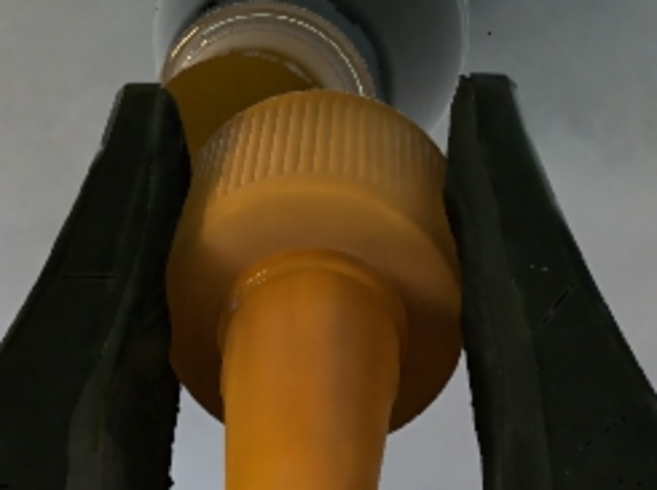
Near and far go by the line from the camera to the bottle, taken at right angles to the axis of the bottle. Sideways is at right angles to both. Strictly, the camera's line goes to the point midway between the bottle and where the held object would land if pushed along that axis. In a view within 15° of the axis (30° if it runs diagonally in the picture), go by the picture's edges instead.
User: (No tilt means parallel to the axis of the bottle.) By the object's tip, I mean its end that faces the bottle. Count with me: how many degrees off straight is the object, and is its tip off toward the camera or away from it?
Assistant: 8 degrees, toward the camera.
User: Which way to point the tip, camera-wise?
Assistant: Away from the camera.
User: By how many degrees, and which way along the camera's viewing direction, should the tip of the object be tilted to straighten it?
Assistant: 8° away from the camera
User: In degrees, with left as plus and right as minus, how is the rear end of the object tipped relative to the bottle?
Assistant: -8°
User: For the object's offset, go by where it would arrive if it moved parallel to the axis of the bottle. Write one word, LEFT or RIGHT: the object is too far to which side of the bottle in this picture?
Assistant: RIGHT
